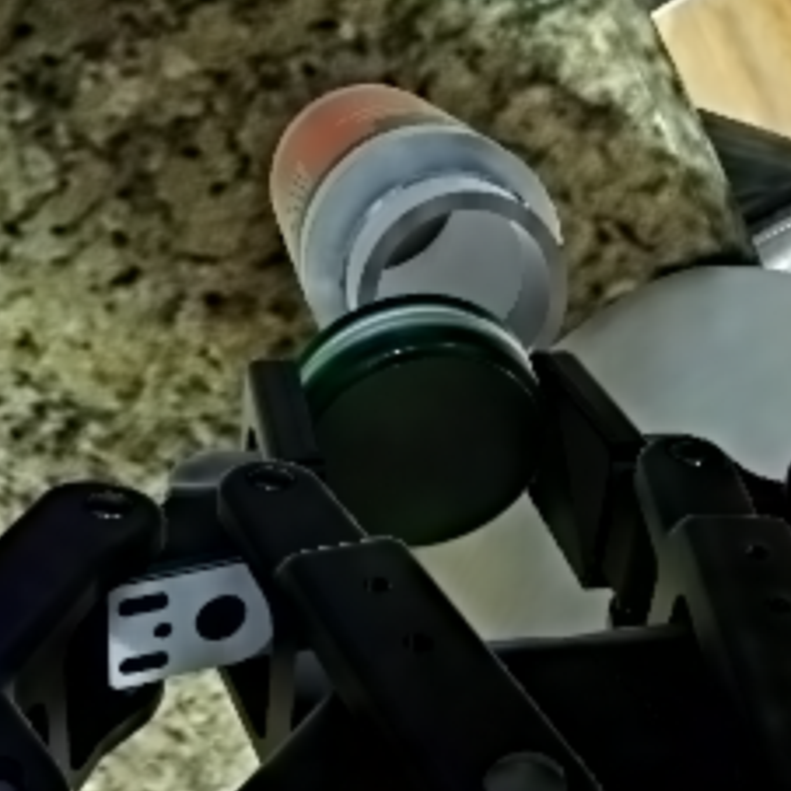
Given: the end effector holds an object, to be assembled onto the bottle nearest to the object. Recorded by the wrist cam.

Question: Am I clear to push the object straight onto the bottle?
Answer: No. Tilt the object's tail end 14° up in the image, pivoting on its leading end. Move the object 12.8 mm right and 11.1 mm up in the image. Then push it straight on.
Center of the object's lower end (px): (407, 400)
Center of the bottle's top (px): (465, 299)
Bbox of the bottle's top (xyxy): [356, 191, 568, 400]
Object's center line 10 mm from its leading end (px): (418, 440)
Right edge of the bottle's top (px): (568, 298)
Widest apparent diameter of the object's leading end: 252 px
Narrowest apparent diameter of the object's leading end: 198 px
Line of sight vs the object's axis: 38°
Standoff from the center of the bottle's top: 17.6 mm
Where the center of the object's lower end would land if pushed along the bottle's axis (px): (387, 361)
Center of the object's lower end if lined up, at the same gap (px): (492, 333)
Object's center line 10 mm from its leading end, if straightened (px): (420, 426)
